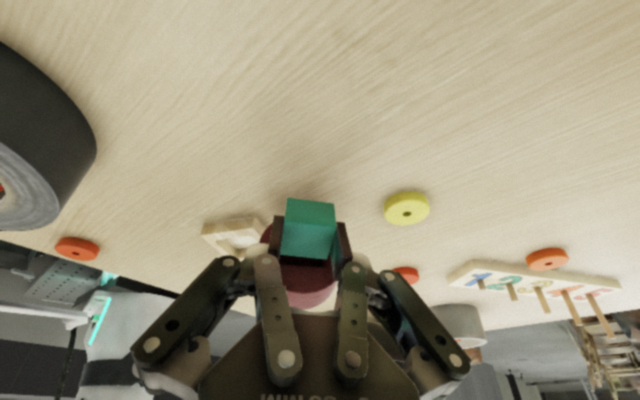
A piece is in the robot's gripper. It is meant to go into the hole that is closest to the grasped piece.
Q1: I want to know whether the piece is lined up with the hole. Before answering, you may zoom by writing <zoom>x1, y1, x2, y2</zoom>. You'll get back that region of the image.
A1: <zoom>250, 180, 350, 280</zoom>
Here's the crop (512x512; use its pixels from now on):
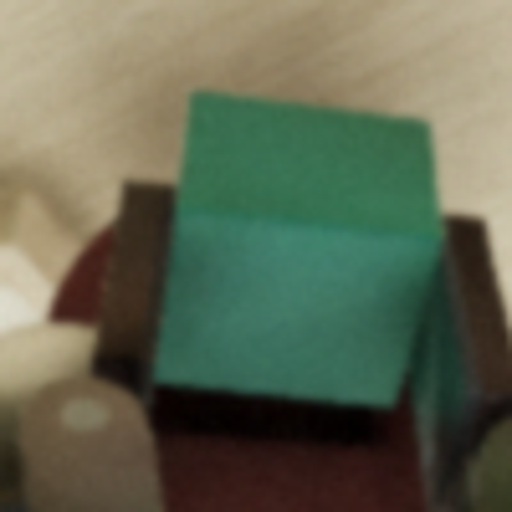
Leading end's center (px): (276, 332)
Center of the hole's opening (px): (272, 355)
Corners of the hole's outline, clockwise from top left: (160, 268), (390, 287), (390, 448), (142, 431)
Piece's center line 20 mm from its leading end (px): (298, 228)
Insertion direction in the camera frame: [-0.13, 0.60, 0.79]
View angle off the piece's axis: 45°
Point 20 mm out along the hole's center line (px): (285, 287)
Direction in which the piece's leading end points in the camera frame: [-0.18, 0.79, 0.59]
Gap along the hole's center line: 8.6 mm
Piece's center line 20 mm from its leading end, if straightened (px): (289, 259)
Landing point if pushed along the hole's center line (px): (270, 360)
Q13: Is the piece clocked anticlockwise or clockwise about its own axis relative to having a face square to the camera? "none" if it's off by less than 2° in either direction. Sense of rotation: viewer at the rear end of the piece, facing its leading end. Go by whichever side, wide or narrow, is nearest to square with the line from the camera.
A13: Anticlockwise
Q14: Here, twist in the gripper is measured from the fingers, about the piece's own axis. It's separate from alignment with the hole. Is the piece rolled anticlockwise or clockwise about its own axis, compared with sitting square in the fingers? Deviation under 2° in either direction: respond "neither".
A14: neither
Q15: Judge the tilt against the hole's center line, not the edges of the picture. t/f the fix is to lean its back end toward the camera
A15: true
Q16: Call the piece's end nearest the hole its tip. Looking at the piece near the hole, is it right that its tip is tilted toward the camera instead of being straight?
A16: Yes
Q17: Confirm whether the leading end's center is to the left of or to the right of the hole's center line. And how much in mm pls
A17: 0.1 mm left
